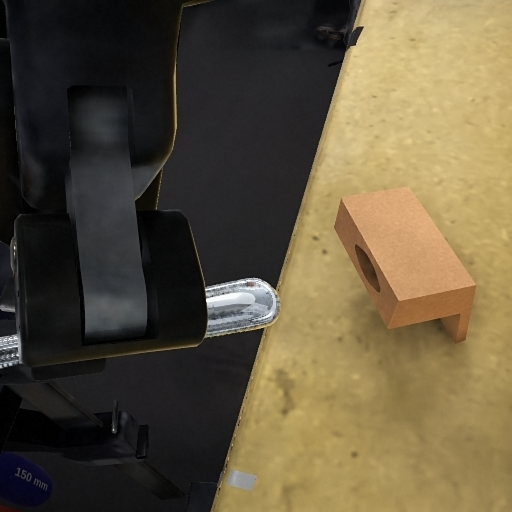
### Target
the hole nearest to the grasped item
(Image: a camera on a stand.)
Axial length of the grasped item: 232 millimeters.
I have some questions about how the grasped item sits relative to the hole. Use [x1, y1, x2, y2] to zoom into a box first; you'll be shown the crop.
[220, 160, 440, 380]
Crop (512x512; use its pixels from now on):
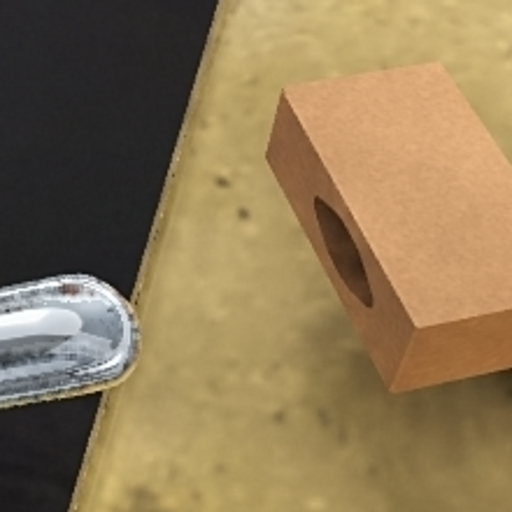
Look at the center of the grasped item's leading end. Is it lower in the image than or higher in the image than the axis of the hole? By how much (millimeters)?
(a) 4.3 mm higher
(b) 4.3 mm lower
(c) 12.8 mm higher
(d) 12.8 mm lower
b
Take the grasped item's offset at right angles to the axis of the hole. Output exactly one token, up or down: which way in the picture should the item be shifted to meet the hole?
up
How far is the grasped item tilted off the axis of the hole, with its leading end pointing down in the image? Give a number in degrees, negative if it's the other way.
0
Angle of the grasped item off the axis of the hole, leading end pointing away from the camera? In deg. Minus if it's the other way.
0
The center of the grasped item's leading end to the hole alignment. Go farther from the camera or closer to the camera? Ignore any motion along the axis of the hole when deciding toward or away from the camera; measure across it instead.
closer
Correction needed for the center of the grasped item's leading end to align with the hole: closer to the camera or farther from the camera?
closer
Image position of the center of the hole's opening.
(342, 250)
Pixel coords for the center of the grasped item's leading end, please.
(138, 320)
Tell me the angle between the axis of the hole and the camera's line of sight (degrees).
66
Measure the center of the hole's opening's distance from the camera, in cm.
21.2 cm
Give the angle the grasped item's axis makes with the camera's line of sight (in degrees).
74
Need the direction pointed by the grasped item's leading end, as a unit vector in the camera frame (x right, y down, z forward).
[0.95, -0.17, 0.25]
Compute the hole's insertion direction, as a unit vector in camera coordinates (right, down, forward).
[0.95, -0.17, 0.24]
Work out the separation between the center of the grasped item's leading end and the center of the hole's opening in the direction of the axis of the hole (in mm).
31.8
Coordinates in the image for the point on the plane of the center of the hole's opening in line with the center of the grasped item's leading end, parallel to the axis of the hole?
(333, 281)
